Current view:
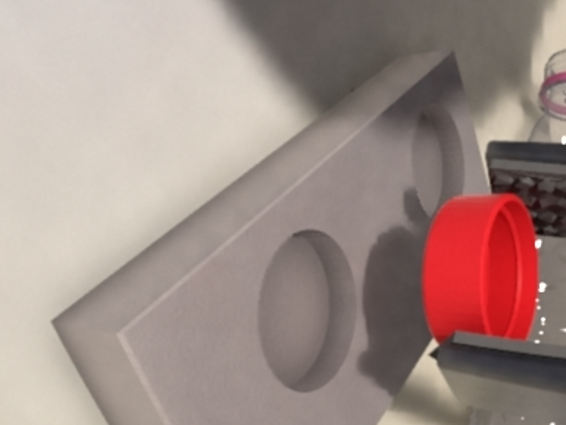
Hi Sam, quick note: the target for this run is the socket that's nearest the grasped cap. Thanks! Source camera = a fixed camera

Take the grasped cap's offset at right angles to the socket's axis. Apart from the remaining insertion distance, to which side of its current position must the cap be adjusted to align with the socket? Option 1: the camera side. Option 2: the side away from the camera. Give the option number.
1
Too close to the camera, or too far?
Too far.
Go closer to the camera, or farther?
Closer.
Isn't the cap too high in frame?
Yes
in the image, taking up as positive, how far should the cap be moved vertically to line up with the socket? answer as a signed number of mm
-7.5 mm
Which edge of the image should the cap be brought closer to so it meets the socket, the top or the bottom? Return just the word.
bottom
